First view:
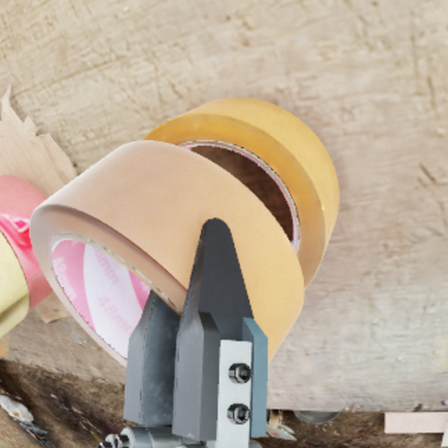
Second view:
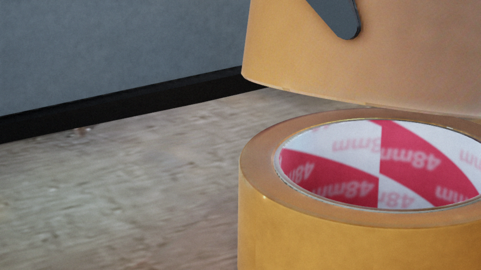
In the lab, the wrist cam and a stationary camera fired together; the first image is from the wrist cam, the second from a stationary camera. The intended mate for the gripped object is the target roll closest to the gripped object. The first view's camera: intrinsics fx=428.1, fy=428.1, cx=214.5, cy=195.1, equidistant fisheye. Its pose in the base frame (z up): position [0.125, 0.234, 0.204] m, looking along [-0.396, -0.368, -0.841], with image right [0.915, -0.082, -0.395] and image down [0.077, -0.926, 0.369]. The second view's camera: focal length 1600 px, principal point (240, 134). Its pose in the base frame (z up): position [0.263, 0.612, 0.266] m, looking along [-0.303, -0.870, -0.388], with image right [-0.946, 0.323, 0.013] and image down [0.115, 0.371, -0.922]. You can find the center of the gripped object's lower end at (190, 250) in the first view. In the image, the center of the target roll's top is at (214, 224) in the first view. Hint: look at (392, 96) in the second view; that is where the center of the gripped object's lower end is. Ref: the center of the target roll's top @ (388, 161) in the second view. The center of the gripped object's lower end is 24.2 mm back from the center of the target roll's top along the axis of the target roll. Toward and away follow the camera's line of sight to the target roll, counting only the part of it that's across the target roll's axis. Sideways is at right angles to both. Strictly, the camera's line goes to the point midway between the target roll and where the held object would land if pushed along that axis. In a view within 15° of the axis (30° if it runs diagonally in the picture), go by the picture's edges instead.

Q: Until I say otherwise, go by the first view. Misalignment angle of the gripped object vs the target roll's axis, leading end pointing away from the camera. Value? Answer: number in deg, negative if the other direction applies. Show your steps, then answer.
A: If it were straight, the gripped object would be seen about 40° from end-on
It's seen about 58° from end-on
Its rear end leans 58 - 40 = 18° farther from the camera, so its leading end points closer to the camera
Answer: -18
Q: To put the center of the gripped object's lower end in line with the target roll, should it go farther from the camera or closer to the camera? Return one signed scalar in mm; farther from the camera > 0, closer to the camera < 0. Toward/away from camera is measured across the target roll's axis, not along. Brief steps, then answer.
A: The first view: leading end at (190, 250), target roll at (214, 224)
The second view: leading end at (392, 96), target roll at (388, 161)
Let g be the gap along the axis, d the offset away from the first view's camera, and s the offset to the right in the first view
s ≈ 0.3 mm
In the first view it looks 14.6 mm out along the axis: 0.58 g + 0.81 d = 14.6
In the second view it looks 22.5 mm out along the axis: 0.92 g + 0.38 d + 0.12 s = 22.5
Solving: g = 24.1 mm, d = 0.8 mm
Answer: -0.8
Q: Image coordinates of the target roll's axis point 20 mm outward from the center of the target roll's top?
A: (195, 244)
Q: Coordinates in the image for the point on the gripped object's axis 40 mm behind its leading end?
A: (129, 316)
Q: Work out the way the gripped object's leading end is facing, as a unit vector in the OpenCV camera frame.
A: [0.54, -0.54, 0.64]
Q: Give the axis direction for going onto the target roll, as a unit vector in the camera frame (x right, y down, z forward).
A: [0.39, -0.37, 0.84]
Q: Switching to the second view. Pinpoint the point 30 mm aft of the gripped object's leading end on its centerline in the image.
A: (404, 8)
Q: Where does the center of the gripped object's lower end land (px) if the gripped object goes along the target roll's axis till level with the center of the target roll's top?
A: (388, 160)
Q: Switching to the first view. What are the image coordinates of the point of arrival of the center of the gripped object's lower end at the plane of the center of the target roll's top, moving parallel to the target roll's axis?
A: (213, 225)
